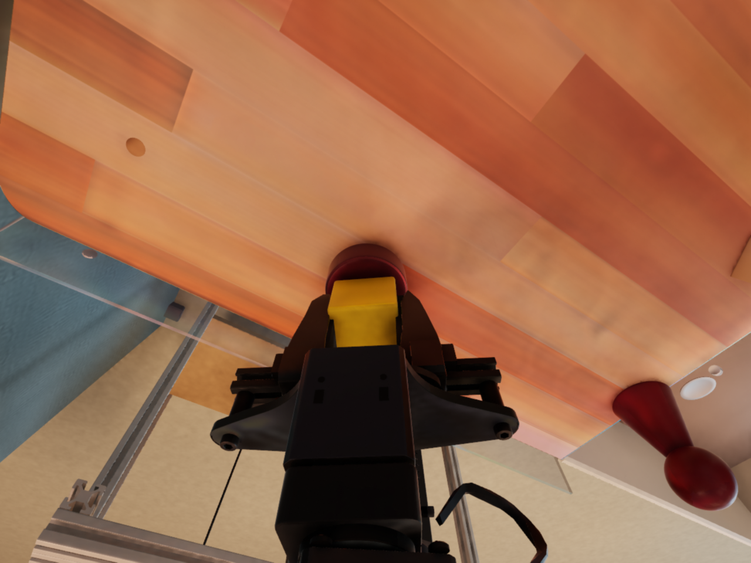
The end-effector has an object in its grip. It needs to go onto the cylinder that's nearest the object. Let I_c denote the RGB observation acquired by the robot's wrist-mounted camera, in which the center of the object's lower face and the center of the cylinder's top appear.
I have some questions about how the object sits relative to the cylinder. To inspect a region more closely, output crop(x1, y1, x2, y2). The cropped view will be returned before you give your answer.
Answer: crop(280, 210, 440, 370)
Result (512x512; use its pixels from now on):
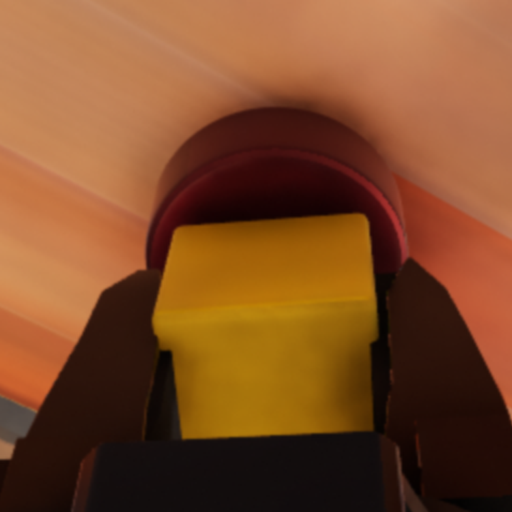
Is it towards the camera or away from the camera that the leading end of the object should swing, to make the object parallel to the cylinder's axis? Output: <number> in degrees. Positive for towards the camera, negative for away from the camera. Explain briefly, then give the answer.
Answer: If it were straight, the object would be seen about 35° from end-on
It's seen about 28° from end-on
Its back end leans 35 - 28 = 7° towards the camera, so its leading end points away from the camera
Final answer: 7
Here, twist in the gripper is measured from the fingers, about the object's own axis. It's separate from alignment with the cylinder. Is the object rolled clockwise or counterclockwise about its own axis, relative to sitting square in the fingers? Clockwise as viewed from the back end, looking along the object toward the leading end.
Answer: counterclockwise
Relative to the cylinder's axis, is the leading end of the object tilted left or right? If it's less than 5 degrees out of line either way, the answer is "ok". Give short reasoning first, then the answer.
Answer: Leading end at [278, 300]
20 mm back along its center line: [274, 366]
If it were straight, that would be at [277, 381]
The difference has a component of 2.8 px left
At about 7.0 px/mm, that's 2.8 / 7.0 = 0.4 mm
Its back end leans asin(0.4 / 20) = 1° that way, so its leading end points right
Final answer: ok
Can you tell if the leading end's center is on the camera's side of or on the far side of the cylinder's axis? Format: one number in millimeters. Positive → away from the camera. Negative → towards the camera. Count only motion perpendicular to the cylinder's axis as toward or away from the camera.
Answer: 3.1
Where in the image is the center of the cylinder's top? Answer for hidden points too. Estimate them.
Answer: [276, 267]
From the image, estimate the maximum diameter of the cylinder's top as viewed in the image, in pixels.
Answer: 259 px
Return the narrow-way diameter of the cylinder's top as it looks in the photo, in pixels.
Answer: 215 px
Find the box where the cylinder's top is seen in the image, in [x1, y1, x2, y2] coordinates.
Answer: [146, 154, 405, 370]
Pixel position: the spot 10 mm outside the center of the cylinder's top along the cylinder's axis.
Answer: [276, 304]
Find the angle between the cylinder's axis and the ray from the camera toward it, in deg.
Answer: 34 degrees
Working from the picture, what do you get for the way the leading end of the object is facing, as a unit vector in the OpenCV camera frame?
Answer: [0.01, -0.41, 0.91]
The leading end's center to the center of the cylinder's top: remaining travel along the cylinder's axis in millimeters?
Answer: 4.7 mm
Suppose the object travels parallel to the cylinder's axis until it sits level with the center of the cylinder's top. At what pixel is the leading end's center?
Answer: [278, 283]
